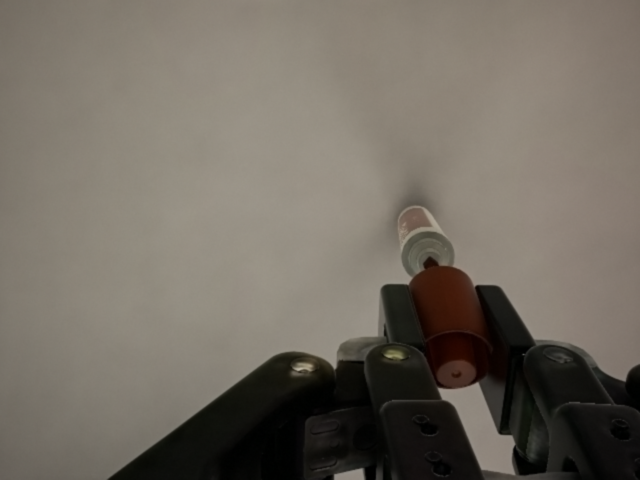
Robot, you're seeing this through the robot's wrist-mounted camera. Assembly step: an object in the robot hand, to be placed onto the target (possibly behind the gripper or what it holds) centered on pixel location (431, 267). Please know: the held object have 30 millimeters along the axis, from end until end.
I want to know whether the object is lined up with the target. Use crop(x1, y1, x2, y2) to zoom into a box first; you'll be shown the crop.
crop(350, 210, 510, 370)
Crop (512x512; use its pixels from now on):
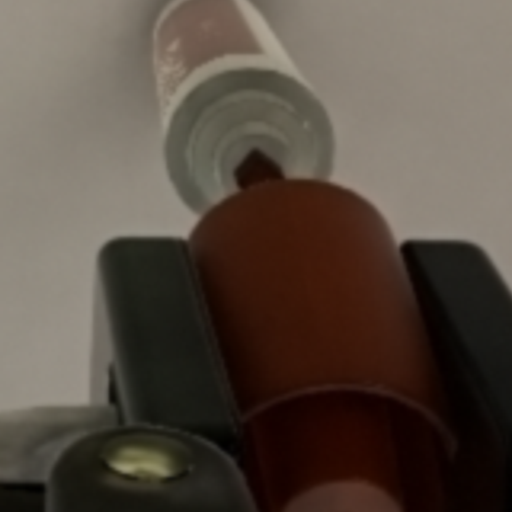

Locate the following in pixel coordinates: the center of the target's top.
[261, 183]

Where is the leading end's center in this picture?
[287, 263]

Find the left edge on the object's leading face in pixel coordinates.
[178, 265]

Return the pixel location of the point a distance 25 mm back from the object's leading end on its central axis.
[330, 474]

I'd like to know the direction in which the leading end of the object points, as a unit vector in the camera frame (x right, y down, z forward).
[0.03, -0.55, 0.83]

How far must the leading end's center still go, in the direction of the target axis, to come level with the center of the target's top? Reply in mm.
Unclear from nearly end-on: probably 14 to 35 mm. A look from the side would settle it.

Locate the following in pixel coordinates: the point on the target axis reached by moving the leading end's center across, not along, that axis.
[284, 244]

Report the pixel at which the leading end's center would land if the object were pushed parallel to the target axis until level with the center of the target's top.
[264, 199]

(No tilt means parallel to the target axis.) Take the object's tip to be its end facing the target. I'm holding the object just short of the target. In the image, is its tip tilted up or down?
Up

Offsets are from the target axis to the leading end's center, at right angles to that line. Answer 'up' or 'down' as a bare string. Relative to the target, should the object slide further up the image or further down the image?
up

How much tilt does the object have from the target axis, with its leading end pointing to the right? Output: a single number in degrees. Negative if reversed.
-3.4

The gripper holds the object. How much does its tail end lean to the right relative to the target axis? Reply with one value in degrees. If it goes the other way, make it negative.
3.4

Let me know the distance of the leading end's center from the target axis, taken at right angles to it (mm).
2 mm
